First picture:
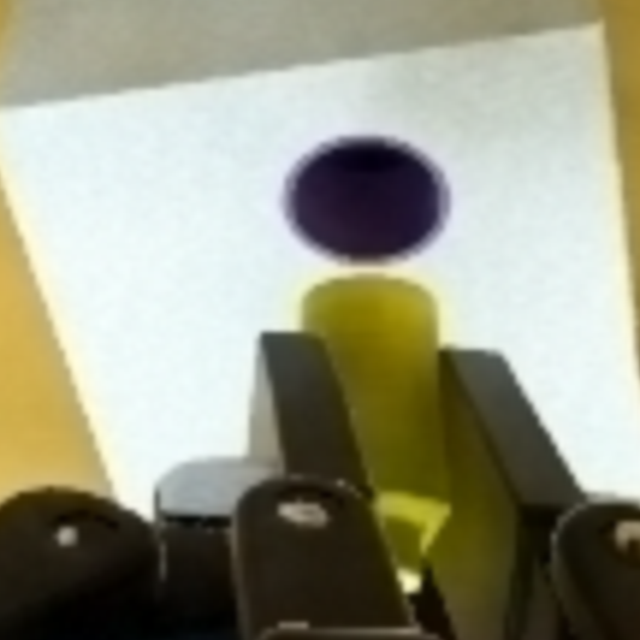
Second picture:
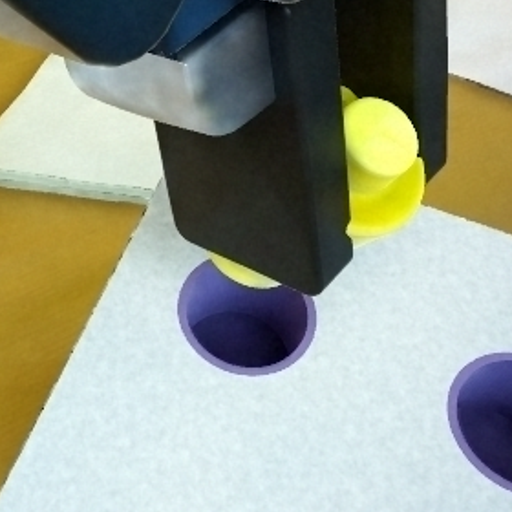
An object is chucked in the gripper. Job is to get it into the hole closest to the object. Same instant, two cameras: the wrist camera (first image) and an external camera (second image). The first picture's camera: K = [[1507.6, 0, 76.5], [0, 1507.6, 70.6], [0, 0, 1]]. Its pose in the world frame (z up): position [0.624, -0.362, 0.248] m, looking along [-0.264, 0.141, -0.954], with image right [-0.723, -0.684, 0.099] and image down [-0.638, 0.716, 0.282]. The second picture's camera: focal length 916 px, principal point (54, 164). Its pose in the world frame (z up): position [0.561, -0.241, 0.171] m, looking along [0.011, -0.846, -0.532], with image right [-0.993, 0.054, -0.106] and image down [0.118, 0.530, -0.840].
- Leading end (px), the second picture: (252, 232)
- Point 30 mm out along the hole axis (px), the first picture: (366, 367)
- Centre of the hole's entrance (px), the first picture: (365, 202)
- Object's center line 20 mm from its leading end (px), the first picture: (373, 472)
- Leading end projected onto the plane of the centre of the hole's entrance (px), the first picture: (366, 192)
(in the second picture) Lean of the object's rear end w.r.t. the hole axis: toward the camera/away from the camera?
Toward
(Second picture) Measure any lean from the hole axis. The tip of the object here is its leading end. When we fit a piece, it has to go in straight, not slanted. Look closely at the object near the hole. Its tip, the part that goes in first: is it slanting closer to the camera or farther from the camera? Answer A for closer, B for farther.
B
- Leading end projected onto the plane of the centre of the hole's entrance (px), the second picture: (237, 304)
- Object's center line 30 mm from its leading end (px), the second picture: (372, 141)
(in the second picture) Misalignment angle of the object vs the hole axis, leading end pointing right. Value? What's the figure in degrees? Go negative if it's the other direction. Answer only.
-20
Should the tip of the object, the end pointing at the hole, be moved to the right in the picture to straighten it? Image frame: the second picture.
Yes
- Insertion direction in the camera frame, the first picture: [0.15, -0.54, 0.83]
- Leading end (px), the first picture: (367, 306)
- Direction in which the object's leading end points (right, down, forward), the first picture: [0.08, -0.80, 0.59]
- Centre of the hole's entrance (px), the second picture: (246, 311)
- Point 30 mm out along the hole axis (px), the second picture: (271, 207)
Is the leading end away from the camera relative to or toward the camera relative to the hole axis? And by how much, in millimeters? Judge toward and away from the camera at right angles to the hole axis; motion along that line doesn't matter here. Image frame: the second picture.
Away, 0.7 mm
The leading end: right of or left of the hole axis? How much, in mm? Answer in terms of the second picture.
Left, 1.6 mm
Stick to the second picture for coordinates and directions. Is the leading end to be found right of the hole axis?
No
